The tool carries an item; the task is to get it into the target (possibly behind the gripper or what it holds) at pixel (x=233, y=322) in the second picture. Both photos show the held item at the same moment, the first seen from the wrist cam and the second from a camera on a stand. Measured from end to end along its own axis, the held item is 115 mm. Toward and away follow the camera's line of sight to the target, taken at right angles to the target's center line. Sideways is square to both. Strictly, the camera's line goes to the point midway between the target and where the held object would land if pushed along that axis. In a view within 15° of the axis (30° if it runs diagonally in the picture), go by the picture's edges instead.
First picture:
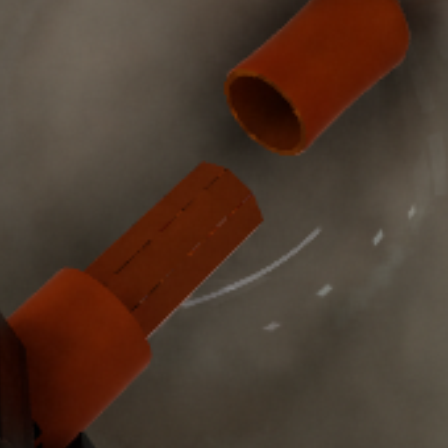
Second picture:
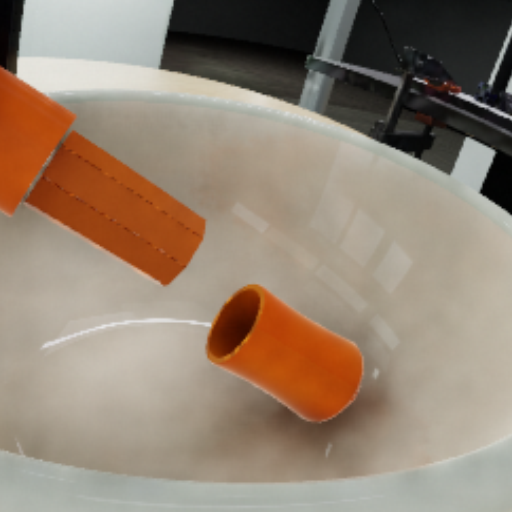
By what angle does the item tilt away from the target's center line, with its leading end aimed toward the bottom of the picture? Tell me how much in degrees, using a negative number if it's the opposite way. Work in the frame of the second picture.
0.4
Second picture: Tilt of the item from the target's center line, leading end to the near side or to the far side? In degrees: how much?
Far side, 0.4°
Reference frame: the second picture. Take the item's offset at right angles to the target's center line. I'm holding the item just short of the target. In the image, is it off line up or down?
up
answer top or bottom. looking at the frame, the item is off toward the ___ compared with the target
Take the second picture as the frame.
top
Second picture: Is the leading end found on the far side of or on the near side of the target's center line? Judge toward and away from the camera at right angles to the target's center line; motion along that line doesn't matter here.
Near side
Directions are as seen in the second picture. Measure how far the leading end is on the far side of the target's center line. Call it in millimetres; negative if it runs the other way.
-5
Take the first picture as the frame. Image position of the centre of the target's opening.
[264, 113]
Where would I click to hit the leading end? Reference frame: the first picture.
[228, 197]
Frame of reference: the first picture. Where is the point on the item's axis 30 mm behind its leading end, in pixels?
[88, 331]
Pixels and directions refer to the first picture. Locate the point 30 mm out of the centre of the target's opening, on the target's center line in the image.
[138, 229]
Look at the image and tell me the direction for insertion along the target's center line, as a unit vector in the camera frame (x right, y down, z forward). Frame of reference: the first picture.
[0.65, -0.57, 0.50]
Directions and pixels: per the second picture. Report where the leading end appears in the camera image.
[180, 252]
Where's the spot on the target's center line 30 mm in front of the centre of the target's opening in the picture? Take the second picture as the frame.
[98, 241]
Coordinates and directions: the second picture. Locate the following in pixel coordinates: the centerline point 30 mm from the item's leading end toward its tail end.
[27, 155]
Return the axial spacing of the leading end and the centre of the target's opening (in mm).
18 mm
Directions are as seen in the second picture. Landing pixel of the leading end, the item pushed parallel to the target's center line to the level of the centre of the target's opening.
[261, 304]
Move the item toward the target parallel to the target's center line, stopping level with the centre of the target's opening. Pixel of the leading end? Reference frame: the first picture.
[302, 126]
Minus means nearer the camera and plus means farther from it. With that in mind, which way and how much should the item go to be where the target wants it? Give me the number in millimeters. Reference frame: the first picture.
+5 mm
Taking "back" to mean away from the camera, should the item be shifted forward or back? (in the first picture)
back
